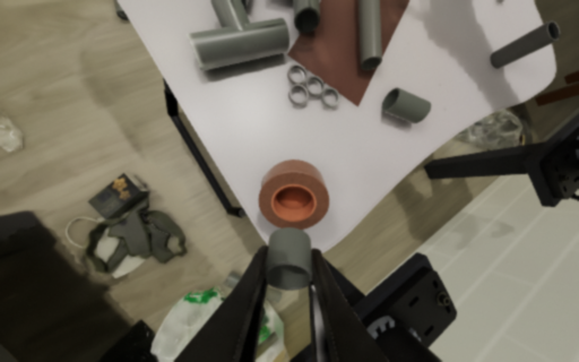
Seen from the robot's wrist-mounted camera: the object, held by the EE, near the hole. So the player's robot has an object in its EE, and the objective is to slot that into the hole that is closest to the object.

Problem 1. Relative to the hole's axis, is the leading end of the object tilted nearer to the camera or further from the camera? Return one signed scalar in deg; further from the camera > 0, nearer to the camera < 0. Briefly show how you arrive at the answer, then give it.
If it were straight, the object would be seen about 47° from end-on
It's seen about 52° from end-on
Its back end leans 52 - 47 = 5° further from the camera, so its leading end points nearer to the camera
=> -5
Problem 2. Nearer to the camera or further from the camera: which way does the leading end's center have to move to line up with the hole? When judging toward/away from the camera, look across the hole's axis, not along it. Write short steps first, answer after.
Leading end at (289, 241), hole at (293, 204)
Gap along the axis ≈ 26.1 mm
Pushed straight in, it lands at (290, 215)
Its miss has a component of 11.1 px further from the camera
Scale that way ≈ 1.1 px/mm
Offset = 11.1 / 1.1 = 10.1 mm
=> nearer
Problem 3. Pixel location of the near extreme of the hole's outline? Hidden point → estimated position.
(294, 186)
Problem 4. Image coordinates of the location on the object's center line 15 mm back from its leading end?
(288, 264)
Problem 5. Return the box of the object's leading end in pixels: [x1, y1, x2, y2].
[269, 227, 310, 254]
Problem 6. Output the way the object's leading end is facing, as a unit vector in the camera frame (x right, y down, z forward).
[0.04, -0.53, 0.85]
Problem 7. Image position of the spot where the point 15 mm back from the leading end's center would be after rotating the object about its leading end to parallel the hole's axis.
(289, 263)
